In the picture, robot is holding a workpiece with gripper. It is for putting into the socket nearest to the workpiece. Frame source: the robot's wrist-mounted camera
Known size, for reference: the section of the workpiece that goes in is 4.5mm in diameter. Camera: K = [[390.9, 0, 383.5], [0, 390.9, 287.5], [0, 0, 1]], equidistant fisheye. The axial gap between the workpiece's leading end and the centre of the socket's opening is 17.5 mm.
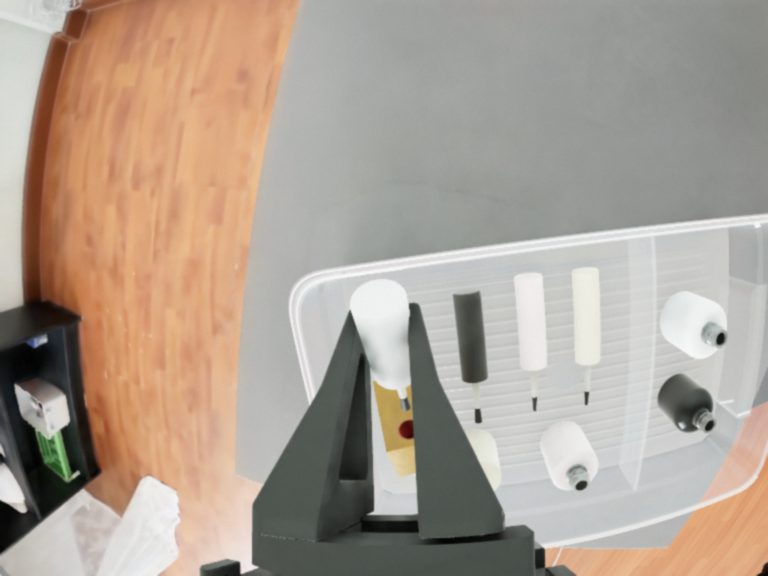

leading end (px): [405, 406]
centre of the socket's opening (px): [409, 429]
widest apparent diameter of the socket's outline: 21 px
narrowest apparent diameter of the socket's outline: 18 px
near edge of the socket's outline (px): [412, 437]
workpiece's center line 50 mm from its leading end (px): [388, 340]
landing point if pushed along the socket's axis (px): [411, 424]
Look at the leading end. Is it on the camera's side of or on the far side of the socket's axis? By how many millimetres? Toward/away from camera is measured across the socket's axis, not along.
far side, 2 mm
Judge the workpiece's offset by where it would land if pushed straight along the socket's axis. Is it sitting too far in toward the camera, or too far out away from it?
Too far out away from it
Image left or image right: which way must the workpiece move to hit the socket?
Image left
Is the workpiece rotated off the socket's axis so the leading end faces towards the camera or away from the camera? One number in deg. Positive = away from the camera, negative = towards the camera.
2
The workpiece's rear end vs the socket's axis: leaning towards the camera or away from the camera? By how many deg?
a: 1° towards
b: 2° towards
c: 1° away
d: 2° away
b
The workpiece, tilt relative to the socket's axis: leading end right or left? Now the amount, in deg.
left, 1°
